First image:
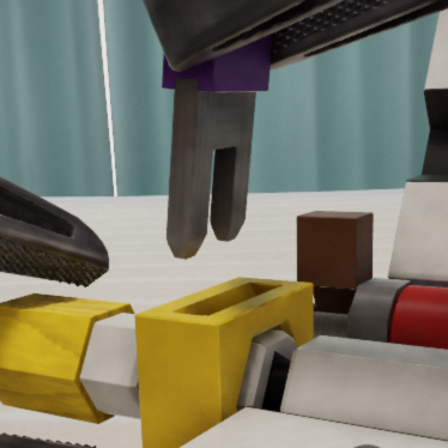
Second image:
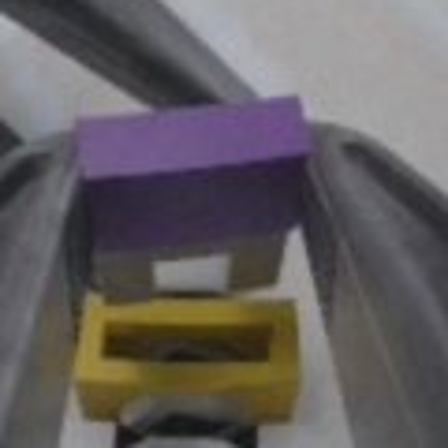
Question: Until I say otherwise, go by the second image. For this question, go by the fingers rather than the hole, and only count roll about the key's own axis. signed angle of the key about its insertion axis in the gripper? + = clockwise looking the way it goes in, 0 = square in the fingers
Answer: -6°
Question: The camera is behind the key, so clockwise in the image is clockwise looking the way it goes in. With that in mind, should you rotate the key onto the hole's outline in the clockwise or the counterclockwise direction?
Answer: Rotate it in the clockwise direction.
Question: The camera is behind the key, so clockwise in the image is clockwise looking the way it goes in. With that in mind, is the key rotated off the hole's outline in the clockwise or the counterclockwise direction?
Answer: It's rotated off in the counterclockwise direction.
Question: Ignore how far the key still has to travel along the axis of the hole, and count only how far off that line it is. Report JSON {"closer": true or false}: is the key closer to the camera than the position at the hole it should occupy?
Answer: {"closer": false}
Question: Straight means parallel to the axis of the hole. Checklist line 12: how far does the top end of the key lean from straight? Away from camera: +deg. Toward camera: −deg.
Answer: -7°
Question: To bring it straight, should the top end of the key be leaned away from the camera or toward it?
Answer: Lean it 7 degrees away from the camera.
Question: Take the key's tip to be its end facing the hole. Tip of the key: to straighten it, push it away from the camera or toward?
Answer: Toward
